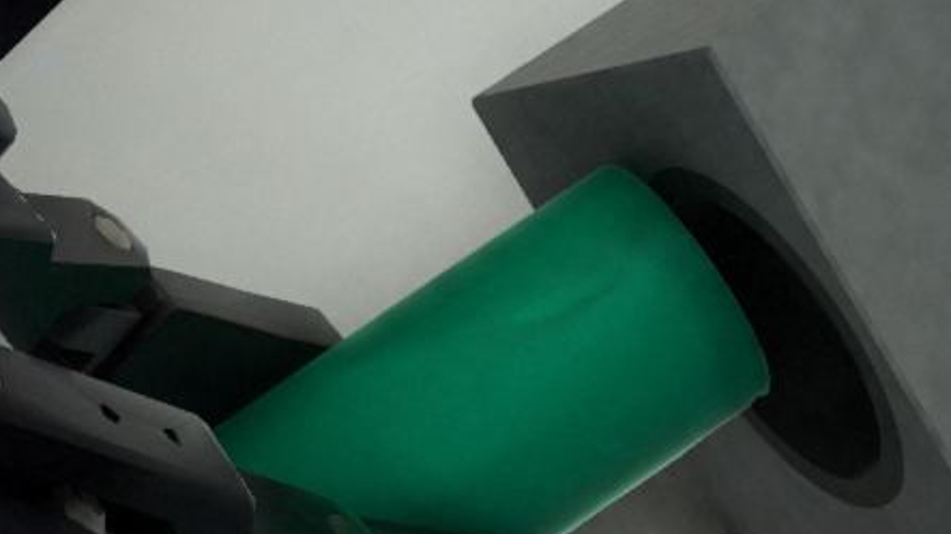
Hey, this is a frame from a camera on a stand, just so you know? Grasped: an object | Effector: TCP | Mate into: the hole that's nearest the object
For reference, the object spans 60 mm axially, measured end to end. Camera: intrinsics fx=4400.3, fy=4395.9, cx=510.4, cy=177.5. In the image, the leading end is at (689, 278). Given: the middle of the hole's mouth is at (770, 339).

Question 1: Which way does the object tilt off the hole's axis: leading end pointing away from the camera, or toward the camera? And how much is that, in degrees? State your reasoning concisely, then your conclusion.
If it were straight, the object would be seen about 70° from end-on
It's seen about 78° from end-on
Its back end leans 78 - 70 = 8° away from the camera, so its leading end points toward the camera
=> Toward, 8 degrees
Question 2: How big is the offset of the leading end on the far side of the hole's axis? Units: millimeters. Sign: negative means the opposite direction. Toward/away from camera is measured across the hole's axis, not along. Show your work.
Leading end at (689, 278), hole at (770, 339)
Gap along the axis ≈ 2.3 mm
Pushed straight in, it lands at (706, 267)
Its miss has a component of 12.0 px away from the camera
Scale that way ≈ 3.17 px/mm
Offset = 12.0 / 3.17 = 3.8 mm
=> +3.8
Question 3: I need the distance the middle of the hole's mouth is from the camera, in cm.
47.5 cm
